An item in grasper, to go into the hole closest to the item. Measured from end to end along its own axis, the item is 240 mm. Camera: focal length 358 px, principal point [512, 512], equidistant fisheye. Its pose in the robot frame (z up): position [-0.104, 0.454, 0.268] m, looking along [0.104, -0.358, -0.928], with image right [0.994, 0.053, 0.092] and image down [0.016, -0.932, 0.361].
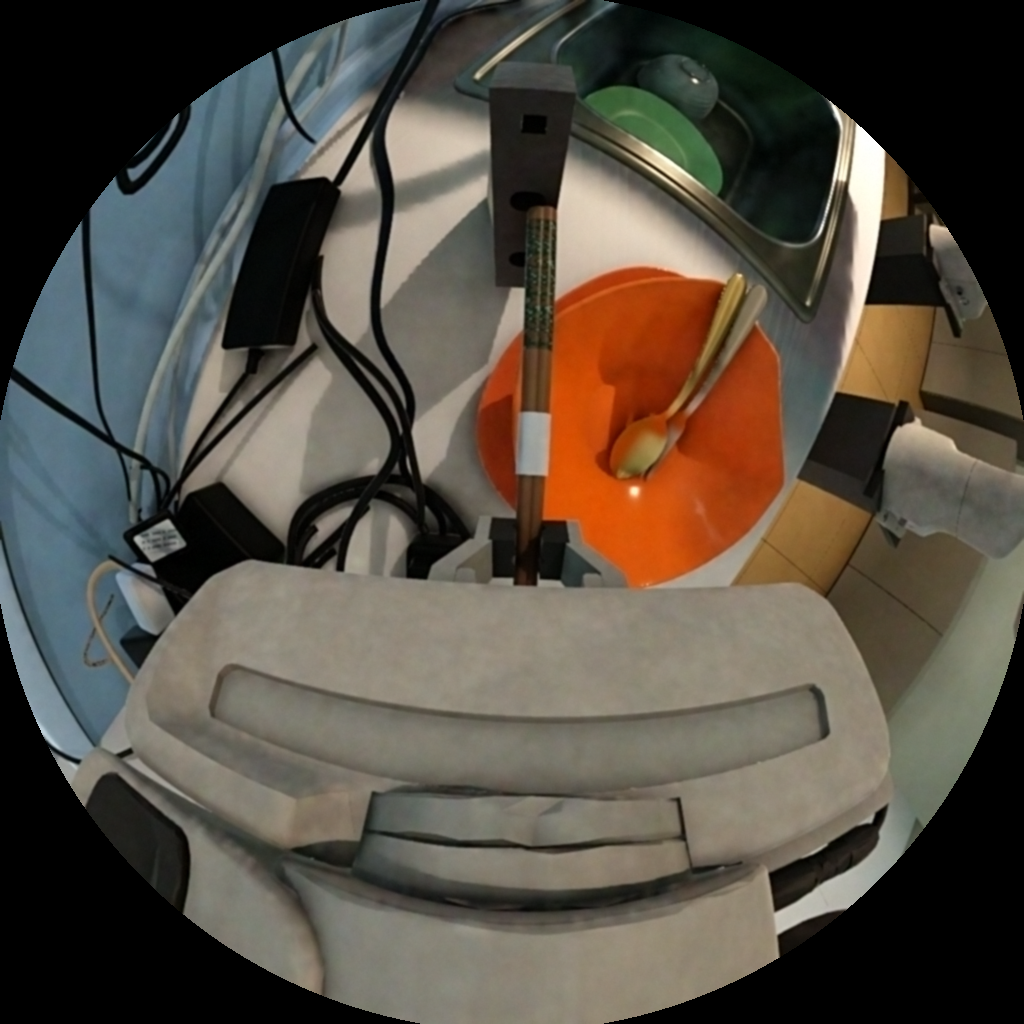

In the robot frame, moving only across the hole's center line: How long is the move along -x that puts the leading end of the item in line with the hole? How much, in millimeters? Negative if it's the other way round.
7
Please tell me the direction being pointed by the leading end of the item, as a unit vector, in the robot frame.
[0.03, 0.97, -0.26]
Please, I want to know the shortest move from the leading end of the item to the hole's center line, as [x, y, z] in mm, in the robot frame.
[-6.8, 0.6, 0.6]
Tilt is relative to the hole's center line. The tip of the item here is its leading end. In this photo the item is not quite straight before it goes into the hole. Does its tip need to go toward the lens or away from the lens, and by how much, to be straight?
Away from the lens, 8°
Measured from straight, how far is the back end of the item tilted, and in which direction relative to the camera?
8°, away from the camera
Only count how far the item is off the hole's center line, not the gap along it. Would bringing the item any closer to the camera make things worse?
No
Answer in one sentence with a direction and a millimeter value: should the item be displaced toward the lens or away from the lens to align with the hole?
It should be displaced 2 mm toward the lens.
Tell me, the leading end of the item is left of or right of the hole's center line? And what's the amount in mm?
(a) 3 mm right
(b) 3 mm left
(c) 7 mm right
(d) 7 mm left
c
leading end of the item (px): [542, 211]
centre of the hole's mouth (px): [528, 201]
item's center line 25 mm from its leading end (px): [541, 251]
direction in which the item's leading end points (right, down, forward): [0.05, -0.99, -0.10]
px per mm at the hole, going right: 2.2
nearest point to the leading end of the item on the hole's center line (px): [527, 208]
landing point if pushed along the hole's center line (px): [542, 205]
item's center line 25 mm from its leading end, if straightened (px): [541, 246]
